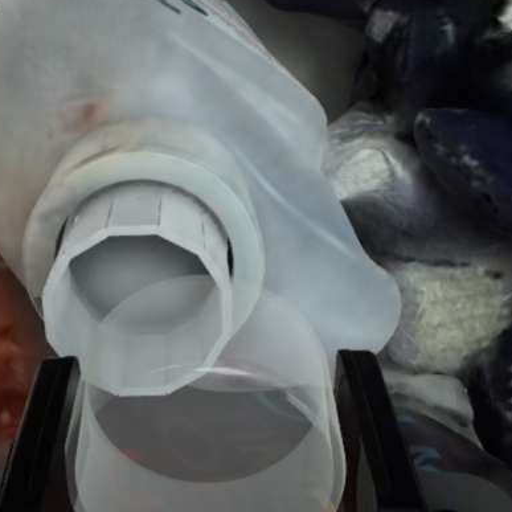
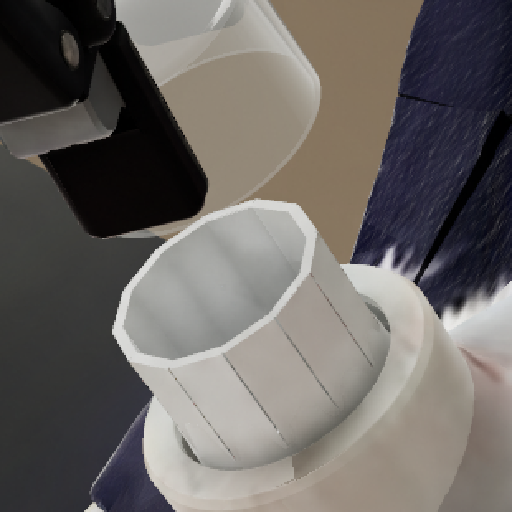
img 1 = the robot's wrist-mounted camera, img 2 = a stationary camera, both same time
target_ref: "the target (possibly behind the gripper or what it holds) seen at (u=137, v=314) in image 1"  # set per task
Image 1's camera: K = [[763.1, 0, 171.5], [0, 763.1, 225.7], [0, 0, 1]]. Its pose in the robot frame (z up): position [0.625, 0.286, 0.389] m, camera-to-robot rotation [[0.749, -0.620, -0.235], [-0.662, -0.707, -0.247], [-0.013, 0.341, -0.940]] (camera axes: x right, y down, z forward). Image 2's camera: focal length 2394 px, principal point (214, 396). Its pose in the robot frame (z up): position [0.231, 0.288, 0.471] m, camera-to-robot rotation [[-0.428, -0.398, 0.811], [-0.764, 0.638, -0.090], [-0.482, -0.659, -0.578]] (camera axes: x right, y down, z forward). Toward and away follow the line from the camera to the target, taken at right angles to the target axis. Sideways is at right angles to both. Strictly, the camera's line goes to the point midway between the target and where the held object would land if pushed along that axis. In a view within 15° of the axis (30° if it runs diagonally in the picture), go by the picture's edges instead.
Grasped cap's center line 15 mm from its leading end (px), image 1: (204, 438)
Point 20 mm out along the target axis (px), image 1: (131, 364)
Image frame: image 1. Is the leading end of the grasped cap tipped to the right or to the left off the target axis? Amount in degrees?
1° right
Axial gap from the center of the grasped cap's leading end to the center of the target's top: 19.4 mm
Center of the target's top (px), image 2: (213, 281)
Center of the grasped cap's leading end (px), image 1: (204, 386)
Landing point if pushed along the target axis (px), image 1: (202, 336)
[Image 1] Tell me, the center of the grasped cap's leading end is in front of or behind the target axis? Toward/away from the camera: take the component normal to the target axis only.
Behind
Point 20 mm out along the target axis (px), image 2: (155, 198)
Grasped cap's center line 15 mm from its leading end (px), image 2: (156, 76)
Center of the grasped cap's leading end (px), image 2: (198, 141)
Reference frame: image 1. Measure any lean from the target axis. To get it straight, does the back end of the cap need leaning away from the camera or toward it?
Toward the camera
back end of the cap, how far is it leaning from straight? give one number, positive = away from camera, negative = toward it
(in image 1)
+2°
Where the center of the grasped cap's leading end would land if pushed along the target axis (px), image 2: (252, 221)
